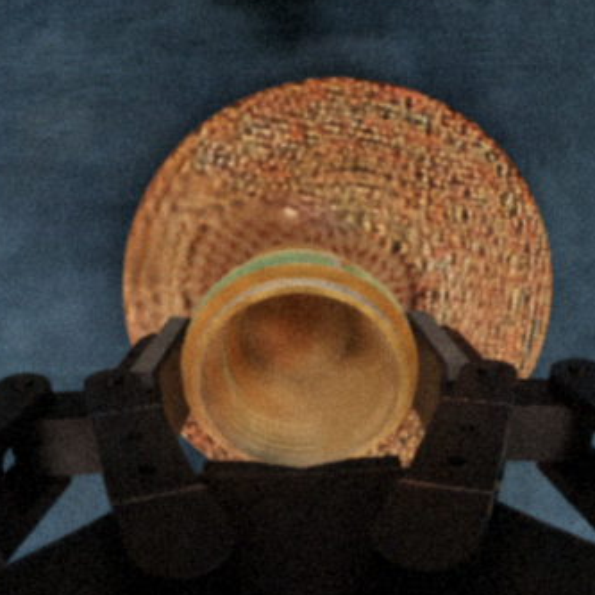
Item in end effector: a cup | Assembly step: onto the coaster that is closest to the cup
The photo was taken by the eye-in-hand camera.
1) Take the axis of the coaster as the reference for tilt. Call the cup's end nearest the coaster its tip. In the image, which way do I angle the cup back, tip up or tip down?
Tip down
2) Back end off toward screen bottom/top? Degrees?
Toward screen bottom, 6°
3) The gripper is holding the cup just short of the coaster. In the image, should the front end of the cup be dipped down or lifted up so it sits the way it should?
down
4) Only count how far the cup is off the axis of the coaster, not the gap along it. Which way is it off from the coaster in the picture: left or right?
Left
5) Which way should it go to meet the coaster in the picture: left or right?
Right
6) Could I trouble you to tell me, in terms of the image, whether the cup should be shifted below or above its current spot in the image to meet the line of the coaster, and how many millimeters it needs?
Above, 1.0 mm
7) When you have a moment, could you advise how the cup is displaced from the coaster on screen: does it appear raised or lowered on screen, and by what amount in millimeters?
Lowered, 1.0 mm
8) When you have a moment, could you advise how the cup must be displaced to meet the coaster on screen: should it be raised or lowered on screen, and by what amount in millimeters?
Raised, 1.0 mm
